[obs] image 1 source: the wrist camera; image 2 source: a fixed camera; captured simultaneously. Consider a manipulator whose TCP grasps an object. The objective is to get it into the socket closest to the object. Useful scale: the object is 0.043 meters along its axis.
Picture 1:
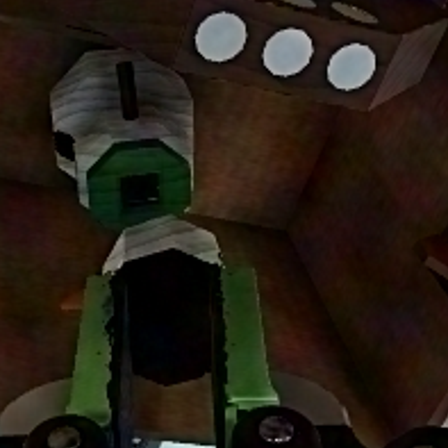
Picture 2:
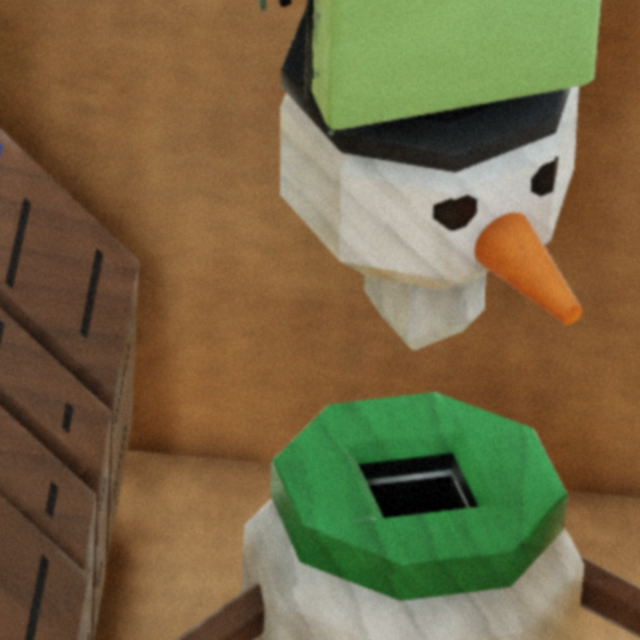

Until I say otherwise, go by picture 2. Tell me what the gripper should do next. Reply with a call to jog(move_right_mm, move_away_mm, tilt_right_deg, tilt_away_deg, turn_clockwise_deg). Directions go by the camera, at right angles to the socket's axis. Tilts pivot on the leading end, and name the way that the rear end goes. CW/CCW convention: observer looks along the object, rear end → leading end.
jog(0.8, -2.8, 2, 9, 16)
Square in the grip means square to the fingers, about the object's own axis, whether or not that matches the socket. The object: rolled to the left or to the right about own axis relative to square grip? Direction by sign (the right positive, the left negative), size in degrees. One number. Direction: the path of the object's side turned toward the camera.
16
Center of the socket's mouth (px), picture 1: [140, 193]
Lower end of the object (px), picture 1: [162, 227]
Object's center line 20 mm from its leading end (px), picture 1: [165, 277]
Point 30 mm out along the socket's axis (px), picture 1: [161, 269]
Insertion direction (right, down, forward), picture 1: [-0.14, -0.50, 0.85]
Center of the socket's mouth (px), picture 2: [419, 474]
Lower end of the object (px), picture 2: [423, 324]
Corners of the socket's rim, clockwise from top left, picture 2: [349, 448], [458, 435], [490, 501], [381, 514]
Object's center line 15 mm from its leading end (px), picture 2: [427, 198]
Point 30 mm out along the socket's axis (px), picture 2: [441, 198]
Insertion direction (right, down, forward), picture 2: [-0.08, 0.81, 0.58]
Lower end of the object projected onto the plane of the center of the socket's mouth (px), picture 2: [413, 456]
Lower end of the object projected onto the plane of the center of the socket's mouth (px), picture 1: [152, 192]
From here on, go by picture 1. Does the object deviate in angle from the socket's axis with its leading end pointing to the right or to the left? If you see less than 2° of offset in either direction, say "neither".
Right
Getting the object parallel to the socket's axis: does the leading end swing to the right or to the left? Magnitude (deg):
6° left
